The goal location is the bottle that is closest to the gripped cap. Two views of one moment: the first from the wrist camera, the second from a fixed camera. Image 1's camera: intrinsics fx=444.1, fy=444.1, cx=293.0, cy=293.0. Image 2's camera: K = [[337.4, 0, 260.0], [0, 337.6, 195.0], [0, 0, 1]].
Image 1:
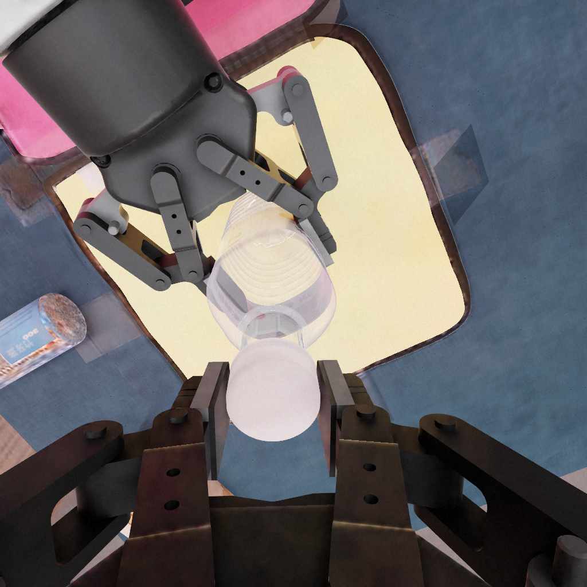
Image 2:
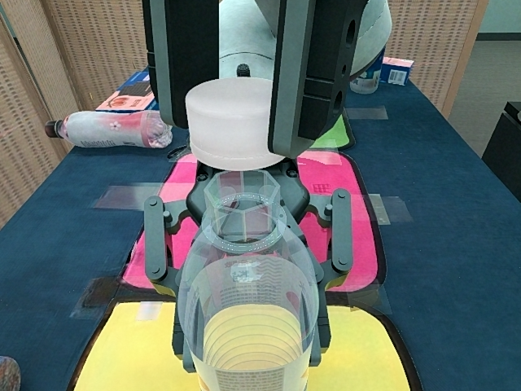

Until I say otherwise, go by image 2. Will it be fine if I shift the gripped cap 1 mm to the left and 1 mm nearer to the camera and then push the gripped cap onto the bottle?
Not yet. Tilt the gripped cap's tail end 2° nearer to the camera, pivoting on its leading end. Then make that move, and guide it straight on.
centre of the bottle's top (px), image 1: (273, 356)
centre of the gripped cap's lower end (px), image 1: (273, 376)
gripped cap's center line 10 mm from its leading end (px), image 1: (273, 392)
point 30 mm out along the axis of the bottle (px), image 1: (273, 403)
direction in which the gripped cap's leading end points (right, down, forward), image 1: [-0.04, -0.36, 0.93]
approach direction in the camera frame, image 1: [-0.05, -0.40, 0.92]
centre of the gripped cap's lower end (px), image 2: (241, 144)
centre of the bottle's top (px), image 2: (242, 187)
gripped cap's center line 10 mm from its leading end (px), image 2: (240, 115)
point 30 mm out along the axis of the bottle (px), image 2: (236, 106)
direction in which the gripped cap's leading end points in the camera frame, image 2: [0.00, 0.80, 0.59]
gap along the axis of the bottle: 16 mm
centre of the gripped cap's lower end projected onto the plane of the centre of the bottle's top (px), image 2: (244, 185)
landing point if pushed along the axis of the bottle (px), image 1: (273, 353)
